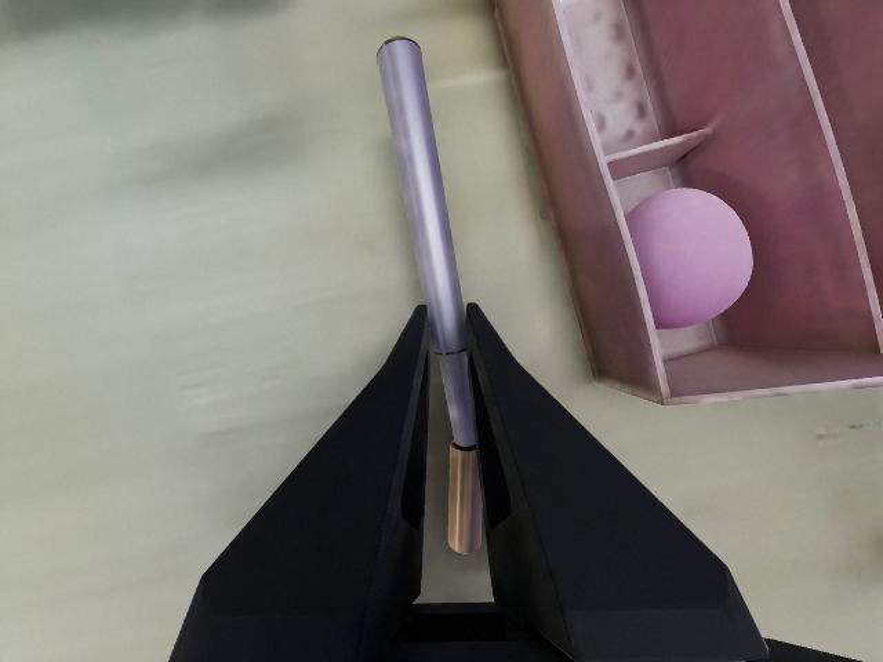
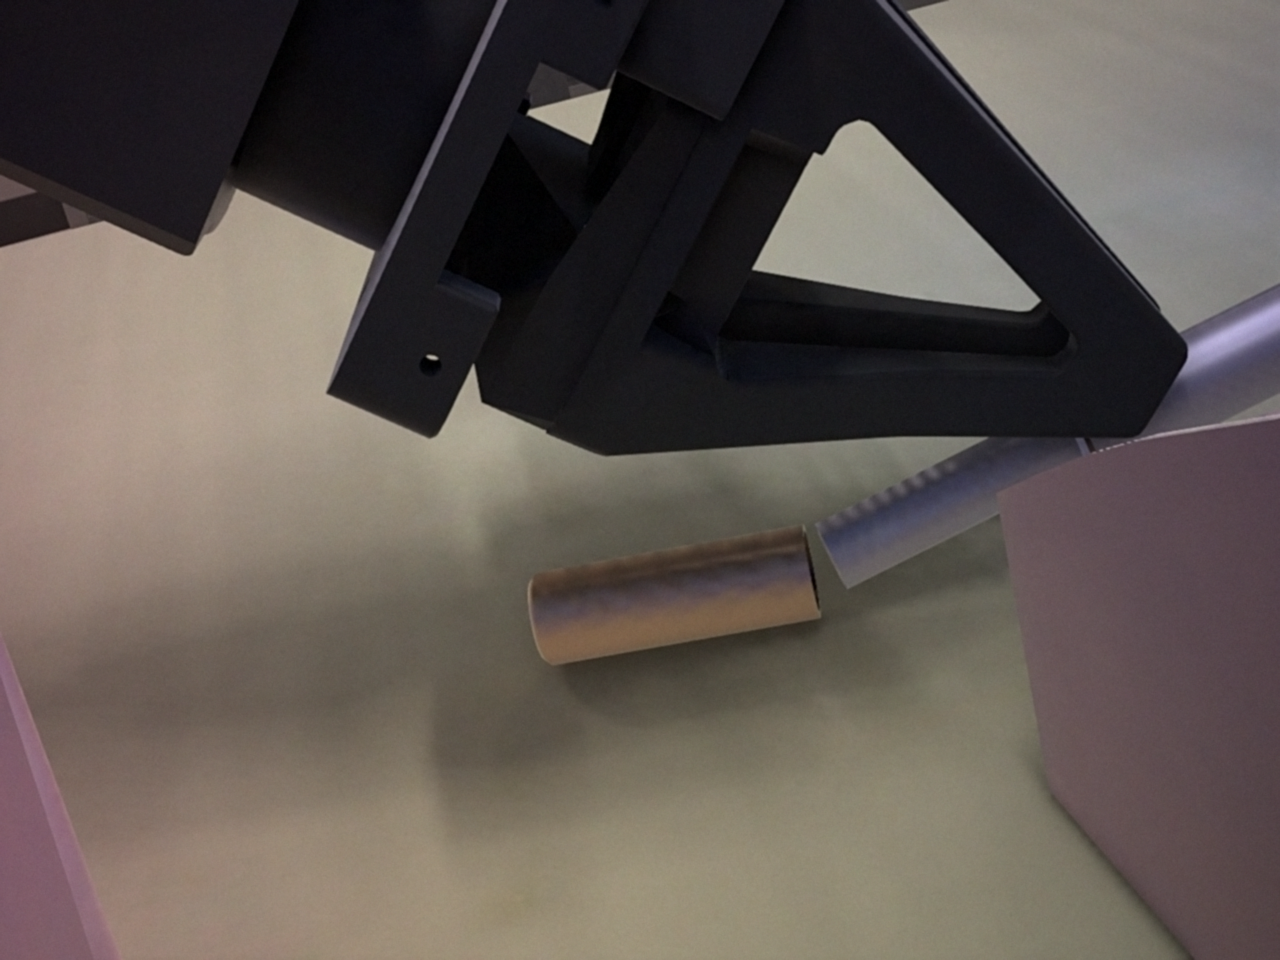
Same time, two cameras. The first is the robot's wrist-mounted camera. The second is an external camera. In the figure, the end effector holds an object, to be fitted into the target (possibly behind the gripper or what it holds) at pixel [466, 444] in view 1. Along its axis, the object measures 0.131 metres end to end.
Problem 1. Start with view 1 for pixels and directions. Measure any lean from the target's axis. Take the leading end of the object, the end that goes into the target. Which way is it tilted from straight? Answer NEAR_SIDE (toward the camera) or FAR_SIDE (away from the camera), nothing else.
FAR_SIDE
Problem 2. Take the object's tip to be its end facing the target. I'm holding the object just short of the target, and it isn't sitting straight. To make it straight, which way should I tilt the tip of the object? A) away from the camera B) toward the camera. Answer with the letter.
B
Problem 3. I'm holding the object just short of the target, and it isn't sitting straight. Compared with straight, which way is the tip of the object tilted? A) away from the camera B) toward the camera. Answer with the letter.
A
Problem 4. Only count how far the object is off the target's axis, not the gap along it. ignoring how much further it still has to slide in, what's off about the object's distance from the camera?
it's too close
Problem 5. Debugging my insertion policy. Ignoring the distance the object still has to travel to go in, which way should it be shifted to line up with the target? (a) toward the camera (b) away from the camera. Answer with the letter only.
b
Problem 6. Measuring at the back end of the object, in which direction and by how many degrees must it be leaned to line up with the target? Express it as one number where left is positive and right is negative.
-10°
